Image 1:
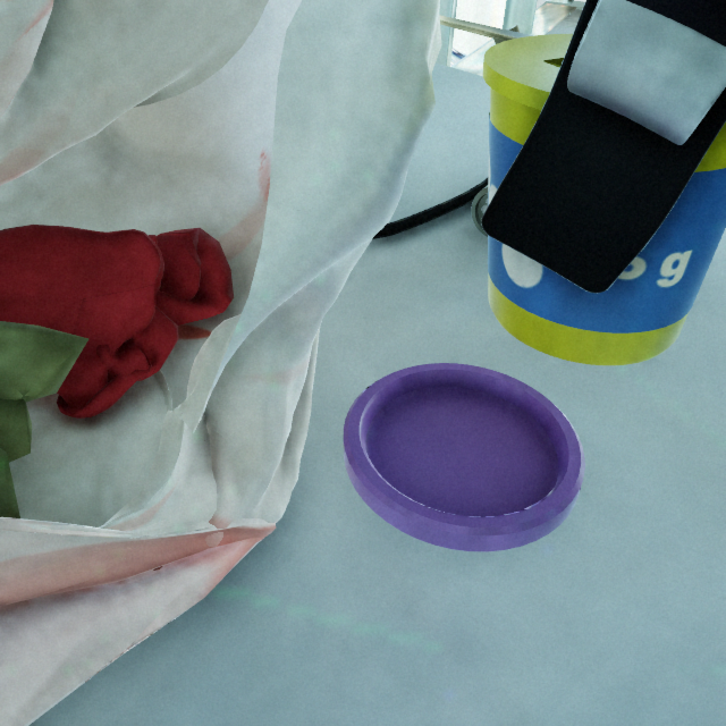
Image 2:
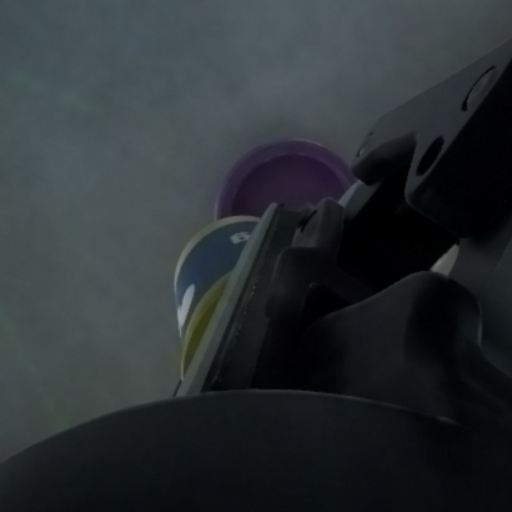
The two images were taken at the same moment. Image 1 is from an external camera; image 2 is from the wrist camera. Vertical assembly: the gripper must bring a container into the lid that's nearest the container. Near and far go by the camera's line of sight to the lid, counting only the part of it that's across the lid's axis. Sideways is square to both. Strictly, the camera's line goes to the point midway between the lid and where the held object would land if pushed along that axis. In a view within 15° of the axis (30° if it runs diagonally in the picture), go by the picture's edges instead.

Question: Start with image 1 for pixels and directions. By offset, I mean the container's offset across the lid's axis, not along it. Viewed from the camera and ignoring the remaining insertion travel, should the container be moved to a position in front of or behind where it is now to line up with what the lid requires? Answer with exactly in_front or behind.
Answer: in_front
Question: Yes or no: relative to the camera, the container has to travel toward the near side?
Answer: Yes
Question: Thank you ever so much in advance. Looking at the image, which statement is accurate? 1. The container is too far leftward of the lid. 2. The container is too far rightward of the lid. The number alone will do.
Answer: 2
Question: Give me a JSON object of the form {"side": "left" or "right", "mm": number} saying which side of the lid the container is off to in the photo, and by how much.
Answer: {"side": "right", "mm": 17.4}
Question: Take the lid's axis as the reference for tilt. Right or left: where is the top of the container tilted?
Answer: left
